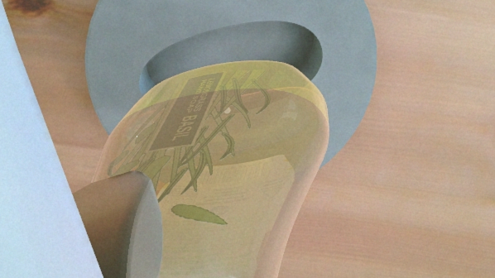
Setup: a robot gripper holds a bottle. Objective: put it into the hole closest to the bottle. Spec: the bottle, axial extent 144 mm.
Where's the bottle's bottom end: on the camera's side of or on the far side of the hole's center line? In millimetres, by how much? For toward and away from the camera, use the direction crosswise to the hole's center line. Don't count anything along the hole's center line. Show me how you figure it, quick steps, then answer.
Leading end at (227, 107), hole at (229, 71)
Gap along the axis ≈ 29.9 mm
Pushed straight in, it lands at (227, 81)
Its miss has a component of 10.0 px away from the camera
Scale that way ≈ 2.26 px/mm
Offset = 10.0 / 2.26 = 4.4 mm
So: 4.4 mm to the far side
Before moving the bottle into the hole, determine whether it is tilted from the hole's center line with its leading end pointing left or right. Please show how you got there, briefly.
Leading end at (227, 107)
50 mm back along its center line: (200, 173)
If it were straight, that would be at (229, 167)
The difference has a component of 29.1 px left
At about 3.26 px/mm, that's 29.1 / 3.26 = 8.9 mm
Its tail end leans asin(8.9 / 50) = 10° that way, so its leading end points right
So: right
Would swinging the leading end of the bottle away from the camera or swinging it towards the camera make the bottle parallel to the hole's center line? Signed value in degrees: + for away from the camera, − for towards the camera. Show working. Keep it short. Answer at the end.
Leading end at (227, 107)
50 mm back along its center line: (200, 173)
If it were straight, that would be at (229, 167)
The difference has a component of 6.4 px away from the camera
At about 2.91 px/mm, that's 6.4 / 2.91 = 2.2 mm
Its tail end leans asin(2.2 / 50) = 3° that way, so its leading end points towards the camera
So: 3
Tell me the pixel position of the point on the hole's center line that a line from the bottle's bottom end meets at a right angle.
(230, 96)
